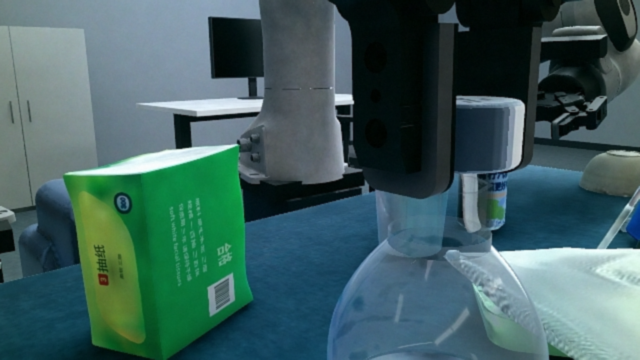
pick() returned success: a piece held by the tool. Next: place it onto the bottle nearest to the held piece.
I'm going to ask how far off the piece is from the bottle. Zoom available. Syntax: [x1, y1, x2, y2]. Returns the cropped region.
[320, 80, 550, 310]
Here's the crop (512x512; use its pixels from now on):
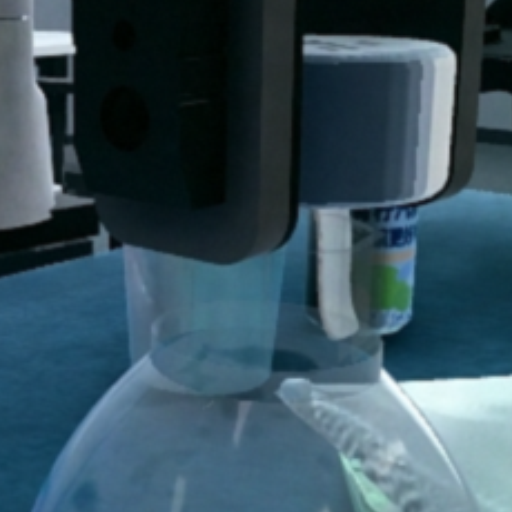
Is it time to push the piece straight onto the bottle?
Not yet. Move the piece 3.6 mm to the left and 3.4 mm toward the viewer. Then slide it straight on.
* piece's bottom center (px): [303, 184]
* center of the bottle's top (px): [268, 228]
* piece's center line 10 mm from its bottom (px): [307, 97]
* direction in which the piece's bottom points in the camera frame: [0.01, 0.98, 0.22]
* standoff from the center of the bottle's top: 4.6 mm
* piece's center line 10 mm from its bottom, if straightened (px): [307, 96]
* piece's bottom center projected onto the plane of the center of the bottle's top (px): [301, 223]
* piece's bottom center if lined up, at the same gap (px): [270, 188]
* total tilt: 0°
